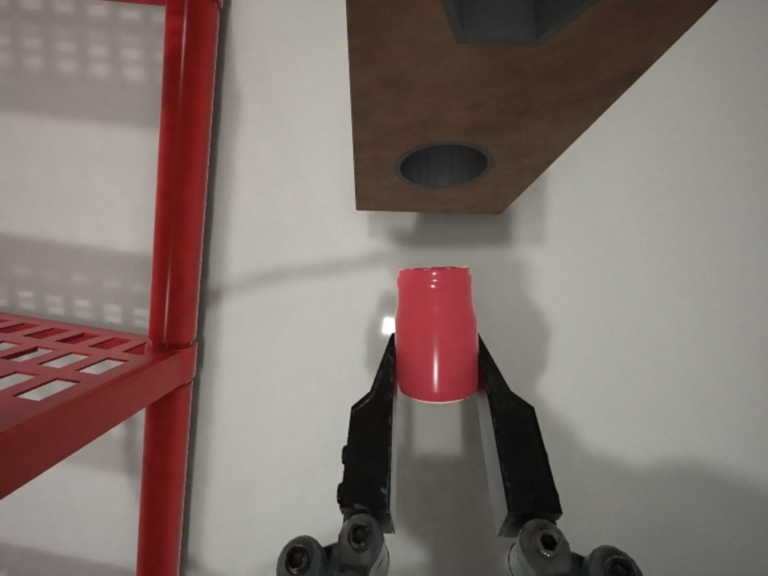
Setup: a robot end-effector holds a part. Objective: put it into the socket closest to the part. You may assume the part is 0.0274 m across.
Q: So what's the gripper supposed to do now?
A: Tilt the part's tail end 14 degrees to the near side, pivoting on its leading end. Shift the part 3.7 mm right and 3.3 mm to the near side. Then push it straight in.
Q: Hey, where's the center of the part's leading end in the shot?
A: [433, 268]
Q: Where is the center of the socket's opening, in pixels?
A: [443, 167]
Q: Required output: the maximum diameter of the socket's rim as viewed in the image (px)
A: 88 px
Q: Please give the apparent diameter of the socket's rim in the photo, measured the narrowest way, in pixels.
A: 41 px
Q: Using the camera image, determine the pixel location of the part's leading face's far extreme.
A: [433, 267]
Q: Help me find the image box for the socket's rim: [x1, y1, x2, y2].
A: [399, 144, 487, 186]
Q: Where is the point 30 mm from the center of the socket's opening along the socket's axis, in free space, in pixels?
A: [444, 254]
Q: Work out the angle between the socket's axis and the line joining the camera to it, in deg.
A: 63 degrees
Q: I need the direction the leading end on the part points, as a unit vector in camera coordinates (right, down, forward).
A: [-0.05, -1.00, -0.08]
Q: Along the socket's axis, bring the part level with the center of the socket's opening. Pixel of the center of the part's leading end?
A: [432, 173]
